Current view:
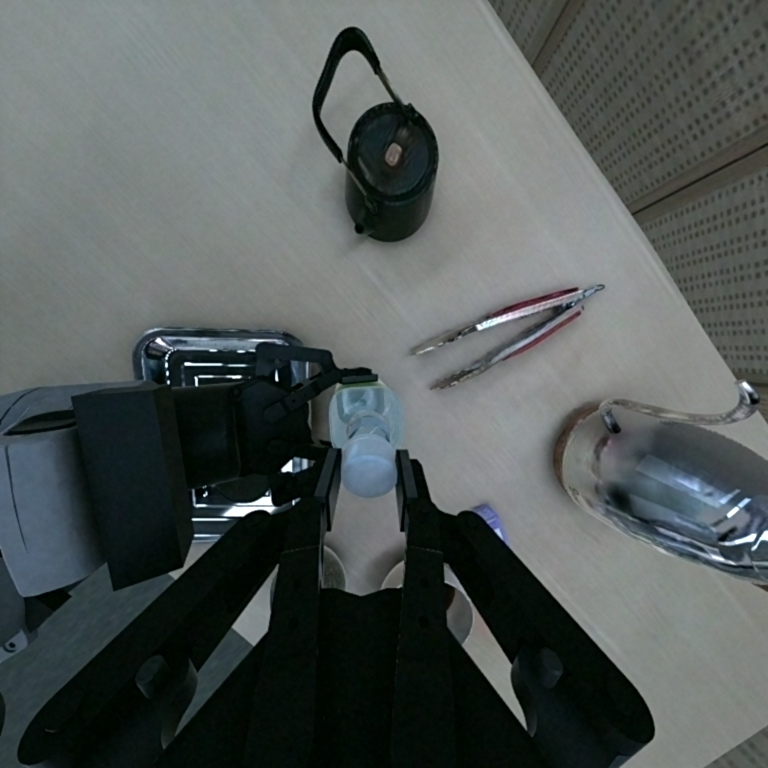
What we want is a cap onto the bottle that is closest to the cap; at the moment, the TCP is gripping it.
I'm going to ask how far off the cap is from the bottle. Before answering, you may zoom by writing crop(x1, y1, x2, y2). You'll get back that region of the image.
crop(310, 420, 410, 520)
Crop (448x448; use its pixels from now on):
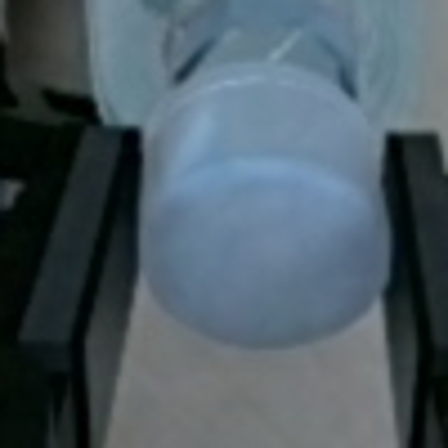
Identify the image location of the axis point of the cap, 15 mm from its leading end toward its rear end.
(254, 235)
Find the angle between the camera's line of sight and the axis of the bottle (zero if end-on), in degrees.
22°
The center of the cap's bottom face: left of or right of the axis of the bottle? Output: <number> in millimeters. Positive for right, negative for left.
-1
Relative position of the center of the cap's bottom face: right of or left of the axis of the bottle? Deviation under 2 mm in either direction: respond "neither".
neither
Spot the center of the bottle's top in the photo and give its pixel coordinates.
(266, 105)
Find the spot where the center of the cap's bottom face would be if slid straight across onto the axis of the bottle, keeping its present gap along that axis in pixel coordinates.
(265, 121)
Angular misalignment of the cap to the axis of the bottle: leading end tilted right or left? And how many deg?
Right, 1°
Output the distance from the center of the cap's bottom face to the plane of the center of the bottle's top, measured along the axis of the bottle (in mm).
6 mm
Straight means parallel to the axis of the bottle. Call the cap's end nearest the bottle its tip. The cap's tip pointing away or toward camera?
toward
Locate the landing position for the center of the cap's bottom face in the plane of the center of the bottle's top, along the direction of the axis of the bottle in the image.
(259, 136)
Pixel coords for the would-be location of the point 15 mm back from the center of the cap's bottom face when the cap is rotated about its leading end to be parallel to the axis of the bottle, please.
(256, 205)
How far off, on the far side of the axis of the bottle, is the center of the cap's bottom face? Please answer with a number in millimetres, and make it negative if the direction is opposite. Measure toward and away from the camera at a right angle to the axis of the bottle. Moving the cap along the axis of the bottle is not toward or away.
5
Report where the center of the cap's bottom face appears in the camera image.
(258, 153)
